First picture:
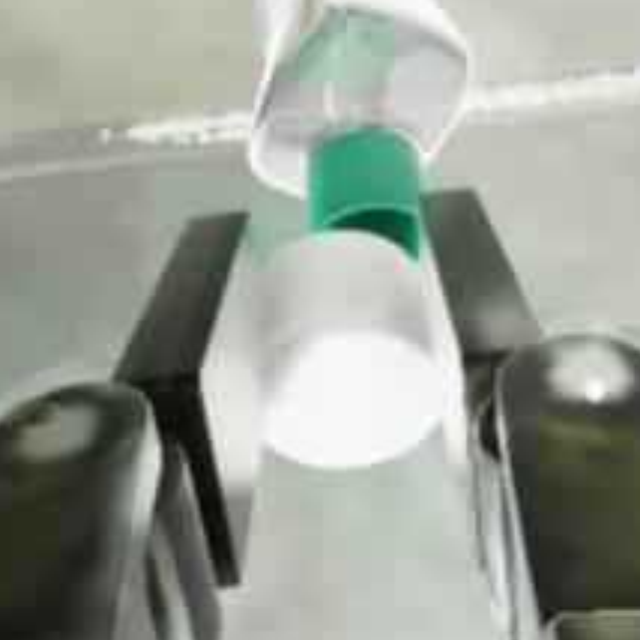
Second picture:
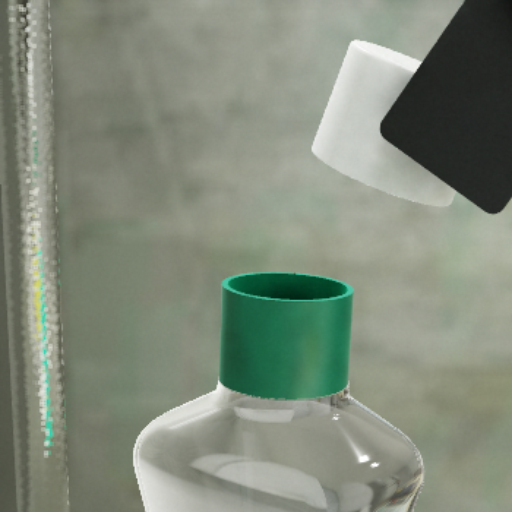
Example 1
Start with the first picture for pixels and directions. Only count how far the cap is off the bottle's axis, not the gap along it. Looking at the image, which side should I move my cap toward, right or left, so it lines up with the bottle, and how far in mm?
Right, 6.0 mm
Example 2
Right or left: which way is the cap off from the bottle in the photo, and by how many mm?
Left, 6.0 mm
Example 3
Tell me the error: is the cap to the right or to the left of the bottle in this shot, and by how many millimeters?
To the left, 6.0 millimeters
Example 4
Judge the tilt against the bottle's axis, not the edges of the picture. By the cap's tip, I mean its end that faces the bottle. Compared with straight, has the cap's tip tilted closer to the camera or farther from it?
Farther from the camera.
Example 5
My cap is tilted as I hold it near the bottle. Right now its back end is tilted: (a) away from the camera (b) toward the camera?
b
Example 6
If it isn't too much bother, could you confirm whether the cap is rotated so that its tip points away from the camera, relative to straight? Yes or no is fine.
Yes
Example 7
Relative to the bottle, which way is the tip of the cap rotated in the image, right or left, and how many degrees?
Left, 1.5 degrees
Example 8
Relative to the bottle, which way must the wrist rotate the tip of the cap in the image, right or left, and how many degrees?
Right, 1.5 degrees
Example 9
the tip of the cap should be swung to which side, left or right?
right
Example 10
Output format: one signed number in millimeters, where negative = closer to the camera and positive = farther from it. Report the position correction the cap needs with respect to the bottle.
12.9
